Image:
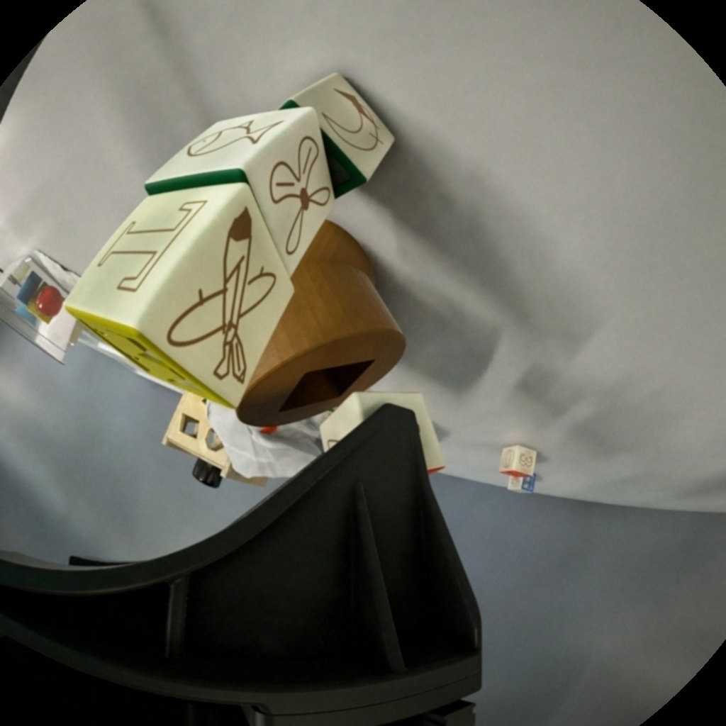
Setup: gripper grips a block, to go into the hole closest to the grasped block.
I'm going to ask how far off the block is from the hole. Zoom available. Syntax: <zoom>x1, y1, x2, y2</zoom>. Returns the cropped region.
<zoom>230, 240, 480, 490</zoom>
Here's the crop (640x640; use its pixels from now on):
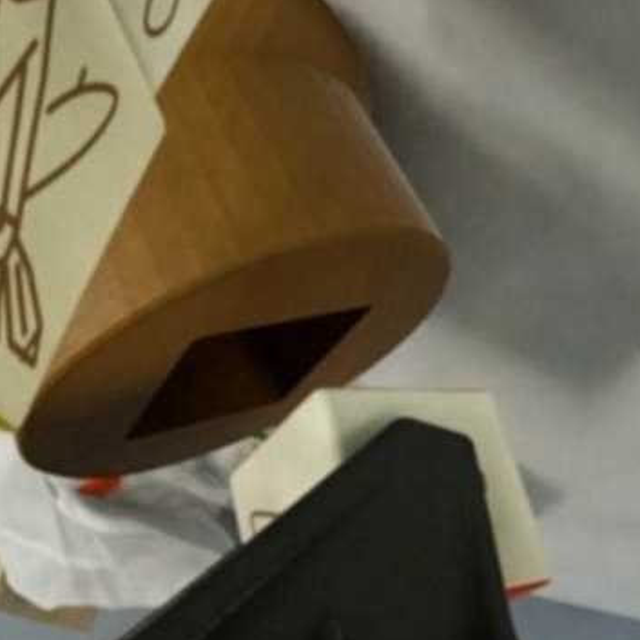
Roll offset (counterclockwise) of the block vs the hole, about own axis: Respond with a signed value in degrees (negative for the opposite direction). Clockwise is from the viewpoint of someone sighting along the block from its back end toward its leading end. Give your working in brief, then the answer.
Across its leading end, its midline runs from x=265, y=433 to x=435, y=430
Matched to the hole, that would run from x=266, y=433 to x=434, y=431
So it's rolled about 1° counterclockwise
Final answer: 1
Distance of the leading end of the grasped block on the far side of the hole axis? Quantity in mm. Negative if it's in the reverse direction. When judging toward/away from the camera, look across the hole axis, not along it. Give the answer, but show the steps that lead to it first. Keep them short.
Leading end at x=356, y=432, hole at x=245, y=375
Gap along the axis ≈ 20.7 mm
Pushed straight in, it lands at x=297, y=316
Its miss has a component of 29.6 px closer to the camera
Scale that way ≈ 2.05 px/mm
Offset = 29.6 / 2.05 = 14.4 mm
Final answer: -14.4
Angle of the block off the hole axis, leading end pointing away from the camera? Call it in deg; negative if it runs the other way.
9
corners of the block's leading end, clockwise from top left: x=314, y=382, x=493, y=386, x=386, y=467, x=226, y=474
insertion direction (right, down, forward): [-0.44, -0.83, 0.33]
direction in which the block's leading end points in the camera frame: [-0.24, -0.84, 0.48]
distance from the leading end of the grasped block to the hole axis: 18.8 mm
